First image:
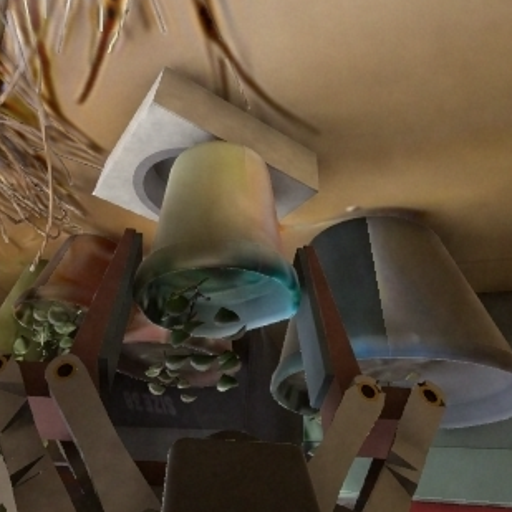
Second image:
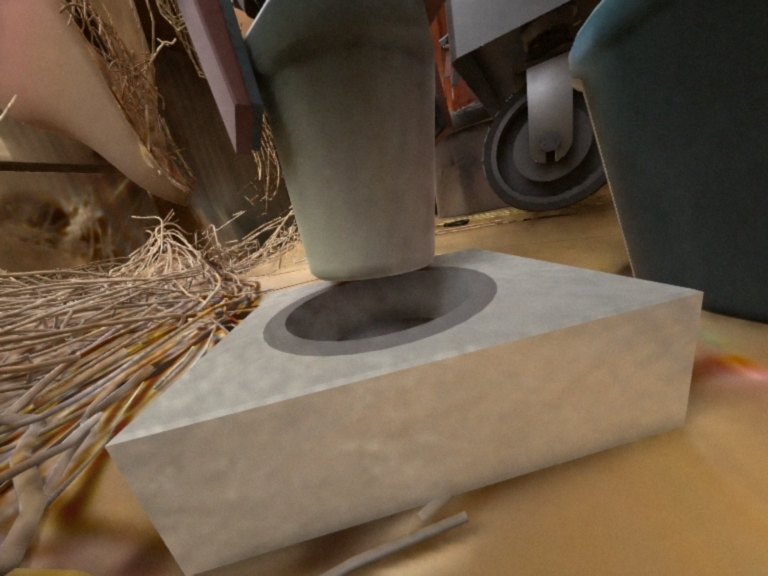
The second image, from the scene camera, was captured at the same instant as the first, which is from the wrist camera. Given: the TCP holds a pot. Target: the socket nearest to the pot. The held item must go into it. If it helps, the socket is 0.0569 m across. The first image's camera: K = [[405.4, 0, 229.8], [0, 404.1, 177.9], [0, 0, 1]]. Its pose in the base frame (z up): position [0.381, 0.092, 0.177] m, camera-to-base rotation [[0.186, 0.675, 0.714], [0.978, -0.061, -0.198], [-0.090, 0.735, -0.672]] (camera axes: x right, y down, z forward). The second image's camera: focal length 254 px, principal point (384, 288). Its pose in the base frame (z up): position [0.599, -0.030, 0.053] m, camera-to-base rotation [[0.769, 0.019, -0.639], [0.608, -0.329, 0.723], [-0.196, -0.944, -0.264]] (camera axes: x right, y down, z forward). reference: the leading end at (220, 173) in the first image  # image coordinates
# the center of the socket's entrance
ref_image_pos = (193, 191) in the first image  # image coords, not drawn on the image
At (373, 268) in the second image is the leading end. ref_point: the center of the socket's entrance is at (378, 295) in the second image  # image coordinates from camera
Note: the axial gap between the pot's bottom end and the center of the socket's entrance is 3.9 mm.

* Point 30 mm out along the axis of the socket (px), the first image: (184, 235)
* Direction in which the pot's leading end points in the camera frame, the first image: [0.00, -0.74, 0.67]
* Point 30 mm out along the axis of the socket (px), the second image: (356, 196)
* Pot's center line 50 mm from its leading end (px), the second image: (355, 135)
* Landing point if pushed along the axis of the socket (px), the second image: (375, 277)
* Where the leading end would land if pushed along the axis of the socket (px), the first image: (220, 167)
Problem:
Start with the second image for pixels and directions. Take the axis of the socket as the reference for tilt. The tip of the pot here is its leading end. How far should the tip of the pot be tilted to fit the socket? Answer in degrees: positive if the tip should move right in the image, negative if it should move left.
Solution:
+4°
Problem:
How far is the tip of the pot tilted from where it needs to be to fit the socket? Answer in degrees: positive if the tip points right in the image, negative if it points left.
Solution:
-4°
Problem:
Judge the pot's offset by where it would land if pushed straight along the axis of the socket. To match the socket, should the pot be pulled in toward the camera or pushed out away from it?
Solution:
Pulled in
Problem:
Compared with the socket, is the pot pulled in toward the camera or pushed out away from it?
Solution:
Pushed out
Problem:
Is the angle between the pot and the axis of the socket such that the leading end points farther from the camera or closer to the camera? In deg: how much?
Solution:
Closer, 3°
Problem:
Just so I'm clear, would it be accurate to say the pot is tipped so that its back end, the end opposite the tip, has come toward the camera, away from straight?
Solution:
No
